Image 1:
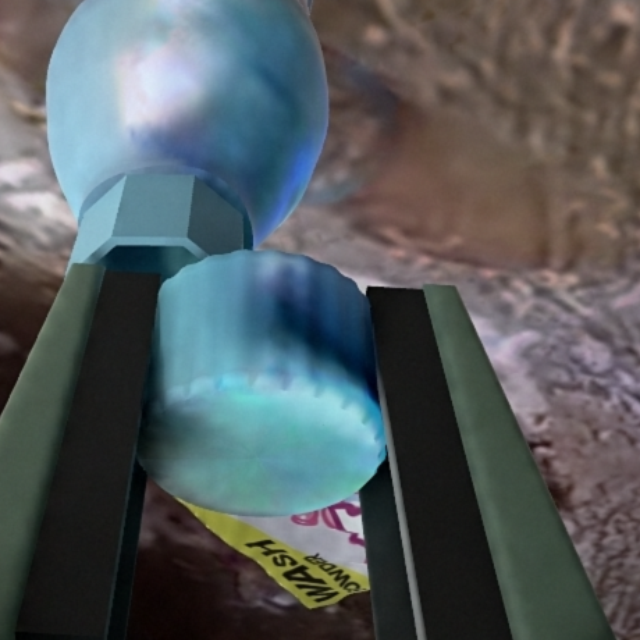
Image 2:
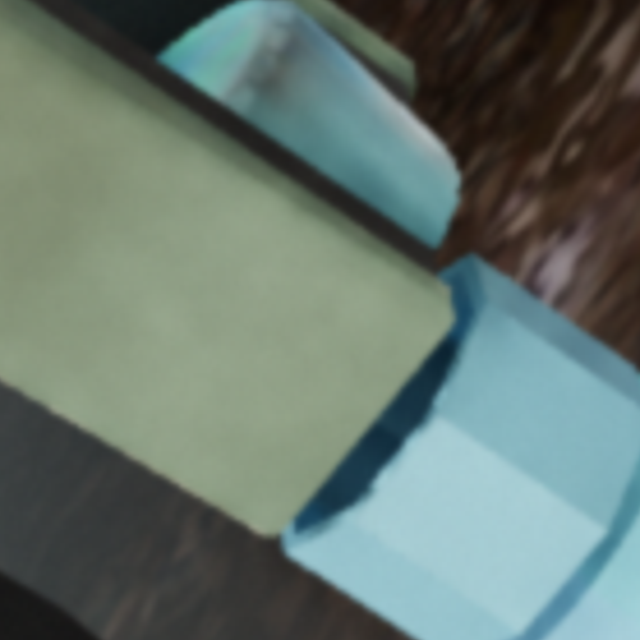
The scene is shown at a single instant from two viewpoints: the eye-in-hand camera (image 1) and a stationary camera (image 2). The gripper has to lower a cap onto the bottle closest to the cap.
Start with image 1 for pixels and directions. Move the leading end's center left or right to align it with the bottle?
Left
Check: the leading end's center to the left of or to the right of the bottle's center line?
Right
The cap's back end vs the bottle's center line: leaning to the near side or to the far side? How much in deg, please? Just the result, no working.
10° to the far side
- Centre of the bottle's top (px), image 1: [154, 307]
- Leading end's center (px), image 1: [260, 327]
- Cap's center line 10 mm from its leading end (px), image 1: [259, 389]
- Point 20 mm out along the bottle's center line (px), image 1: [137, 415]
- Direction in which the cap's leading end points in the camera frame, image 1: [0.04, -0.65, 0.76]
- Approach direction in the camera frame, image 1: [0.03, -0.51, 0.86]
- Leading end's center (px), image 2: [314, 303]
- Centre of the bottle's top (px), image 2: [378, 401]
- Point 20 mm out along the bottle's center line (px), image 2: [164, 256]
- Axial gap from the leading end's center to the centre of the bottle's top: 4.4 mm
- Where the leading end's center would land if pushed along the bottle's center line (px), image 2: [358, 333]
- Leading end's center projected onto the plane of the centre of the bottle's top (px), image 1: [260, 306]
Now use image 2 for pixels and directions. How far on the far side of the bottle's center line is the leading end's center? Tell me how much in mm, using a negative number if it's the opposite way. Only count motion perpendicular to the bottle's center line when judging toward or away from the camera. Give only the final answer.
14.7
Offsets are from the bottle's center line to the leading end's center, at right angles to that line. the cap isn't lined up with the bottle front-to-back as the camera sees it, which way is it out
back, away from the camera
